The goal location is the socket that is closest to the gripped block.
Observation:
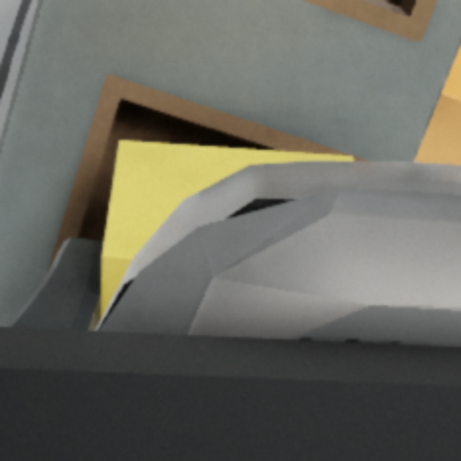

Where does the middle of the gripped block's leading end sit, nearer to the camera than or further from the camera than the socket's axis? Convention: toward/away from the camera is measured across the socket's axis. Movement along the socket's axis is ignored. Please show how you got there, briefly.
Leading end at (228, 250), socket at (199, 245)
Gap along the axis ≈ 13.2 mm
Pushed straight in, it lands at (227, 226)
Its miss has a component of 18.6 px nearer to the camera
Scale that way ≈ 4.98 px/mm
Offset = 18.6 / 4.98 = 3.7 mm
Answer: Nearer
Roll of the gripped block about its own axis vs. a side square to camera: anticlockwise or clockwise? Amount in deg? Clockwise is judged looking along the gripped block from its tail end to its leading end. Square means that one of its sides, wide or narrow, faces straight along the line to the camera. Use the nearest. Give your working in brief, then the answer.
Across its leading end, its midline runs from (115, 244) to (339, 257)
Square to the camera, that would run from (115, 255) to (340, 246)
So it's rolled about 6° clockwise
Answer: Clockwise, 6°
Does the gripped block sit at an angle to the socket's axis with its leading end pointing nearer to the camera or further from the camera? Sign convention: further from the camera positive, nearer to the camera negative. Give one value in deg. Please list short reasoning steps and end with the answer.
If it were straight, the gripped block would be seen about 21° from end-on
It's seen about 29° from end-on
Its tail end leans 29 - 21 = 8° further from the camera, so its leading end points nearer to the camera
Answer: -8
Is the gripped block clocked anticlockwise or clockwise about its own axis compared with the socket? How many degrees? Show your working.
Across its leading end, its midline runs from (115, 244) to (339, 257)
Matched to the socket, that would run from (119, 219) to (332, 280)
So it's rolled about 14° anticlockwise
Answer: Anticlockwise, 14°
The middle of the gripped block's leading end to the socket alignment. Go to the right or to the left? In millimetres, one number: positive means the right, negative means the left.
-5.3
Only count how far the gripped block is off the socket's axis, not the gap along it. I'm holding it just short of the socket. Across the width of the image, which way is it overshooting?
To the right.
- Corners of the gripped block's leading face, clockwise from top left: (118, 139), (353, 155), (326, 349), (112, 340)
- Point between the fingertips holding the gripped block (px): (232, 277)
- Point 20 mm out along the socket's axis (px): (199, 285)
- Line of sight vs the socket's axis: 20°
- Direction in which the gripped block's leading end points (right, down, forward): [-0.09, -0.51, 0.86]
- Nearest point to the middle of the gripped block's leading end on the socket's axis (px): (199, 271)
